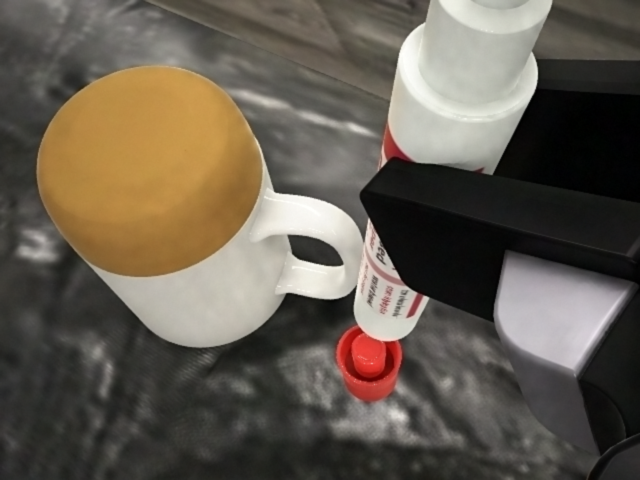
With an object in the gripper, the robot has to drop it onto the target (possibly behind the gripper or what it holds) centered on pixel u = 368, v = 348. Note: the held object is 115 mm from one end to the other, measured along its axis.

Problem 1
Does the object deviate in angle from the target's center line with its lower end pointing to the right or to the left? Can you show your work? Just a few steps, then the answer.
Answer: Lower end at (385, 310)
50 mm back along its center line: (414, 223)
If it were straight, that would be at (387, 212)
The difference has a component of 27.0 px to the right
At about 5.4 px/mm, that's 27.0 / 5.4 = 5.0 mm
Its tail end leans asin(5.0 / 50) = 6° that way, so its lower end points to the left
Final answer: left

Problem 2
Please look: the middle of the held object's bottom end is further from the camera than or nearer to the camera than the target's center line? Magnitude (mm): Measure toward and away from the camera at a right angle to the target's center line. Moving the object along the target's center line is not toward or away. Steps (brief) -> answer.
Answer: Lower end at (385, 310), target at (368, 348)
Gap along the axis ≈ 14.1 mm
Pushed straight on, it lands at (385, 329)
Its miss has a component of 18.9 px further from the camera
Scale that way ≈ 3.41 px/mm
Offset = 18.9 / 3.41 = 5.5 mm
Final answer: further, 5.5 mm

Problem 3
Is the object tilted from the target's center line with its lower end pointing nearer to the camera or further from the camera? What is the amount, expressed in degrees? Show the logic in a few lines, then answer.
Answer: If it were straight, the object would be seen about 22° from end-on
It's seen about 20° from end-on
Its tail end leans 22 - 20 = 2° nearer to the camera, so its lower end points further from the camera
Final answer: further, 2 degrees
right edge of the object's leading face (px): (418, 311)
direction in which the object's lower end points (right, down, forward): [-0.01, 0.43, 0.90]
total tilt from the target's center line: 6 degrees
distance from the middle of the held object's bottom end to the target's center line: 7.3 mm
